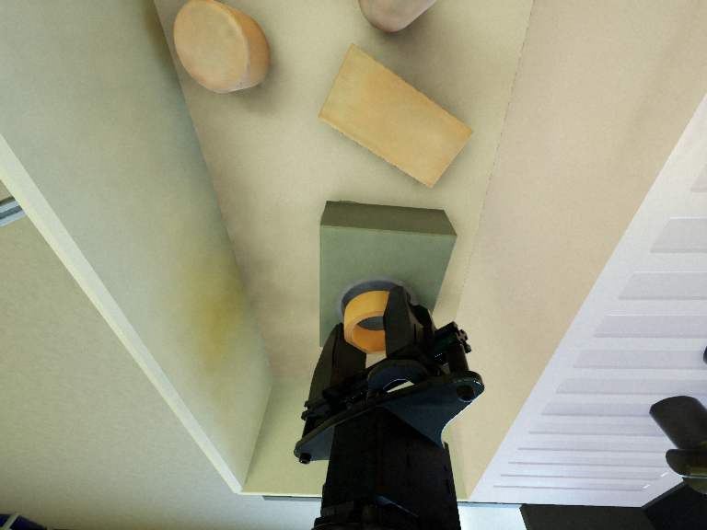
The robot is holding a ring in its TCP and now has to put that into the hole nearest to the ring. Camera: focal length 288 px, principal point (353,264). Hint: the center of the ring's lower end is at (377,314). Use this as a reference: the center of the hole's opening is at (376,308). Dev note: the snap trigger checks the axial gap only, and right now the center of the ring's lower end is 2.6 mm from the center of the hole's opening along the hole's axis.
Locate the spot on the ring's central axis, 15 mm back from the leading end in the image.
(378,333)
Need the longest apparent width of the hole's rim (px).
72 px
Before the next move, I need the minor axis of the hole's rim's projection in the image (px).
52 px
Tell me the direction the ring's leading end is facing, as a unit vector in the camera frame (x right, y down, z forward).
[0.01, -0.63, 0.78]
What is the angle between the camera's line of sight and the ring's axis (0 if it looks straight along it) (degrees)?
49°
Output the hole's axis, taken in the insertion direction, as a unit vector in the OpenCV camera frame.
[0.03, -0.58, 0.82]
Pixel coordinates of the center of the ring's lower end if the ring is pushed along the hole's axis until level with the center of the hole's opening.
(377,311)
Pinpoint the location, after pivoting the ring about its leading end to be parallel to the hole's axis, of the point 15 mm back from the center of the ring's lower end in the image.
(378,332)
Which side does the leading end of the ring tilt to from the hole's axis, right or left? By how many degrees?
Left, 1°
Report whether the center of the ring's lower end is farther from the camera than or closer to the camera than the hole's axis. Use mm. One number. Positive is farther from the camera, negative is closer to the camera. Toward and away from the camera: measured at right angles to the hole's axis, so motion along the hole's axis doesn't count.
2.6
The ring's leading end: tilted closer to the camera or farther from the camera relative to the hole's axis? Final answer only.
Closer
